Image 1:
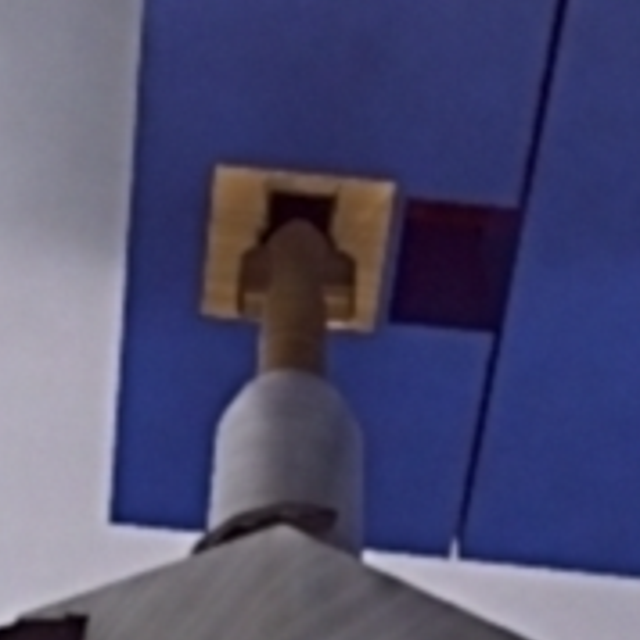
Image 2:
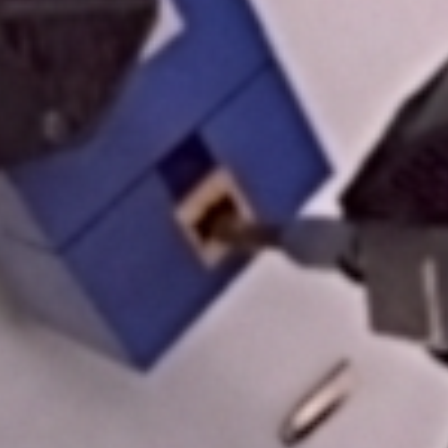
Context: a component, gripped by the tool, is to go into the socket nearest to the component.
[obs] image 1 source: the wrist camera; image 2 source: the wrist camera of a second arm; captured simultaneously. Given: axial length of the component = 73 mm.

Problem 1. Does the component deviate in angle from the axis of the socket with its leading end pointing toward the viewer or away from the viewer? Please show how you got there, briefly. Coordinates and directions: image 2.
If it were straight, the component would be seen about 39° from end-on
It's seen about 44° from end-on
Its back end leans 44 - 39 = 5° away from the viewer, so its leading end points toward the viewer
Answer: toward
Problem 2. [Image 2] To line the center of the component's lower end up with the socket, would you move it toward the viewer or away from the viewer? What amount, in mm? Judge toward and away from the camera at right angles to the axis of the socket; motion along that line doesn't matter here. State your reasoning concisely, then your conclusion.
Image 2: leading end at x=213, y=230, socket at x=216, y=217
Image 1: leading end at x=299, y=231, socket at x=296, y=251
Let g be the gap along the axis, d the offset away from image 2's camera, and s the offset downward in image 2
s ≈ 3.2 mm
In image 2 it looks -0.2 mm out along the axis: 0.64 g + 0.77 d - 0.01 s = -0.2
In image 1 it looks 0.3 mm across the axis (right is positive): -0.83 d - 0.56 s = 0.3
Solving: g = 2.8 mm, d = -2.5 mm
Answer: away, 2.5 mm
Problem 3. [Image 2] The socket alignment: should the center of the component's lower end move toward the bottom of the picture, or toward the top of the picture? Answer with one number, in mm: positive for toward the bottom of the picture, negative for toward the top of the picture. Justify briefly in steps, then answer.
Leading end at x=213, y=230, socket at x=216, y=217
Gap along the axis ≈ 2.7 mm
Pushed straight in, it lands at x=206, y=228
Its miss has a component of 13.3 px toward the bottom of the picture
Scale that way ≈ 4.19 px/mm
Offset = 13.3 / 4.19 = 3.2 mm
Answer: -3.2
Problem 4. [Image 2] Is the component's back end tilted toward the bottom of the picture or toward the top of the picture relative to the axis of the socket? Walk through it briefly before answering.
Leading end at x=213, y=230
50 mm back along its center line: x=385, y=249
If it were straight, that would be at x=370, y=266
The difference has a component of 20.3 px toward the top of the picture
At about 4.96 px/mm, that's 20.3 / 4.96 = 4.1 mm
Its back end leans asin(4.1 / 50) = 5° that way, so its leading end points toward the bottom of the picture
Answer: up
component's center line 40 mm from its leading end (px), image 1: x=285, y=538
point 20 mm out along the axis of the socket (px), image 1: x=293, y=367
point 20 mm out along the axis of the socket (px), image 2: x=272, y=230
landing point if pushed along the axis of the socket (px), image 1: x=299, y=217
